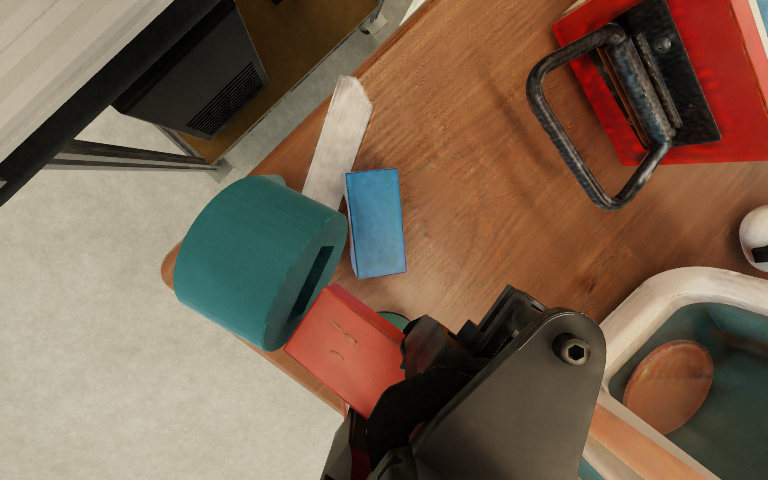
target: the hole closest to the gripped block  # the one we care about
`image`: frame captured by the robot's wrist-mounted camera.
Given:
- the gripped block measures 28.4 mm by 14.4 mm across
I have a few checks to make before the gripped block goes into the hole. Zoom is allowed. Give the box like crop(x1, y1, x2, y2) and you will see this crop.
crop(190, 200, 440, 450)
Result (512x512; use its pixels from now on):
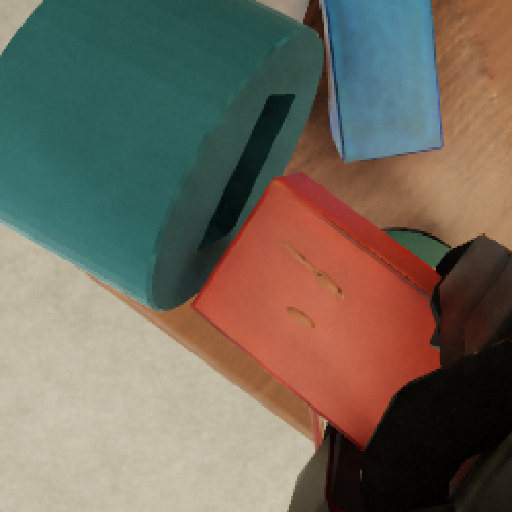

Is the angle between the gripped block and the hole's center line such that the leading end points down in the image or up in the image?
up

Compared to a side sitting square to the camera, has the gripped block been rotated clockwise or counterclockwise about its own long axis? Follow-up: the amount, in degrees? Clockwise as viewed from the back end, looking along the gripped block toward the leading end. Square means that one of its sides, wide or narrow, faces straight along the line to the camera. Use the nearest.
22° counterclockwise

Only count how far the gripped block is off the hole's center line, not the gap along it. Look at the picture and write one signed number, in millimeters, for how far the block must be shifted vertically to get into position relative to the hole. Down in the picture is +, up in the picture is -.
-10.8 mm
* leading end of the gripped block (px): [246, 235]
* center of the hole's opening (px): [249, 168]
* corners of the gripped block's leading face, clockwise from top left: [273, 175], [301, 169], [223, 287], [186, 307]
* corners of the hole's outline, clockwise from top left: [269, 95], [296, 94], [231, 232], [195, 252]
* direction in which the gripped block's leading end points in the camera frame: [-0.81, -0.55, 0.20]

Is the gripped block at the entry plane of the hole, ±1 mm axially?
no
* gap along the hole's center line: 5.4 mm
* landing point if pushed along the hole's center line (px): [221, 221]
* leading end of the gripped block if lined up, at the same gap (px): [274, 181]
